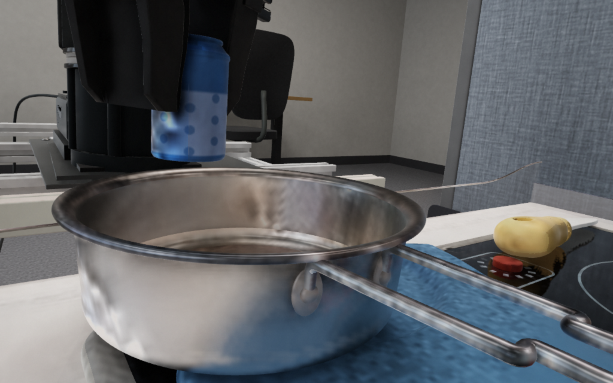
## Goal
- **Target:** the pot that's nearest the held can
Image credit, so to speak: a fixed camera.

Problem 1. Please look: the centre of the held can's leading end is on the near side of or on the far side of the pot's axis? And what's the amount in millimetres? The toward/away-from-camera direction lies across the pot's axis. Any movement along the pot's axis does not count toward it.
Far side, 12 mm
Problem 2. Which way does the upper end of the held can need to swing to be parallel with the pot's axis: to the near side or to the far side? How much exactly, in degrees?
Near side, 1°
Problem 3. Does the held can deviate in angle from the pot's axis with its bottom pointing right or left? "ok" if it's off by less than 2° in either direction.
ok
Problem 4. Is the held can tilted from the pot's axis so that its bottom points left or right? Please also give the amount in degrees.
Left, 1°
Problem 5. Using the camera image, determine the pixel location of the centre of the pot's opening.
(248, 195)
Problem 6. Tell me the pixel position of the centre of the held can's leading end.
(189, 157)
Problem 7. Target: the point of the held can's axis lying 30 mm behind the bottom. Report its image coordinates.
(191, 54)
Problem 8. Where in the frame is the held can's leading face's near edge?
(186, 162)
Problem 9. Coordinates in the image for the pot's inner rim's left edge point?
(75, 192)
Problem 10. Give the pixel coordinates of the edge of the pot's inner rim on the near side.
(264, 252)
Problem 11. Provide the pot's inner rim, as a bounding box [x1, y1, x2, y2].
[70, 168, 410, 251]
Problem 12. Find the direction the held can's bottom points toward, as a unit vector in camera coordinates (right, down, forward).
[-0.08, 0.98, 0.20]
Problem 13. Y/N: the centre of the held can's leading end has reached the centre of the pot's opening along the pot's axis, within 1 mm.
No
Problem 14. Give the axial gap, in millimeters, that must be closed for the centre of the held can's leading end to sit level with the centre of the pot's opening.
9 mm
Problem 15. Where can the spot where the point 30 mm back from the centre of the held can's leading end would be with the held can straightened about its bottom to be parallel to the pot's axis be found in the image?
(189, 54)
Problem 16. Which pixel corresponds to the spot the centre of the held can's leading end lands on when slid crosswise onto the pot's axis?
(249, 165)
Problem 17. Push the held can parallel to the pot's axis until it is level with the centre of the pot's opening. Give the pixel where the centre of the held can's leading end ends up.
(188, 185)
